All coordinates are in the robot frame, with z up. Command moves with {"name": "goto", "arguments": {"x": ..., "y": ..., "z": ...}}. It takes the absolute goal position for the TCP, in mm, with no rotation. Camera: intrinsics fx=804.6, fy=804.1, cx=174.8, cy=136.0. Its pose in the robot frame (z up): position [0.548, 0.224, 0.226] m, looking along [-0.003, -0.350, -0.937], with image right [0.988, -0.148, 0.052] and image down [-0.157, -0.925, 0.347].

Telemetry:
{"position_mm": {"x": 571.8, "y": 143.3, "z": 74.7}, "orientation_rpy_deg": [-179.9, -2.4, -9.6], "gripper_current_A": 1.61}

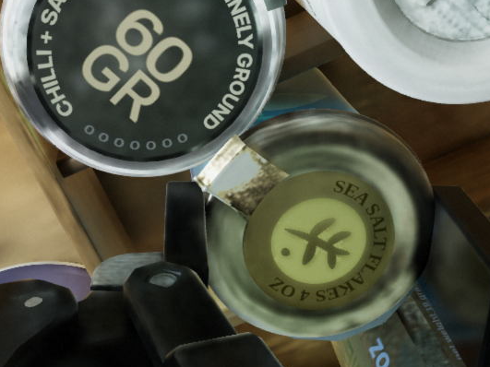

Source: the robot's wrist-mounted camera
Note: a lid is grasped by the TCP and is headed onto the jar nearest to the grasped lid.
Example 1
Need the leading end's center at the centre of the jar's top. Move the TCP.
{"name": "goto", "arguments": {"x": 577.3, "y": 126.6, "z": 63.1}}
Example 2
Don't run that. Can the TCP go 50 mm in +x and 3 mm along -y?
{"name": "goto", "arguments": {"x": 621.8, "y": 140.3, "z": 74.7}}
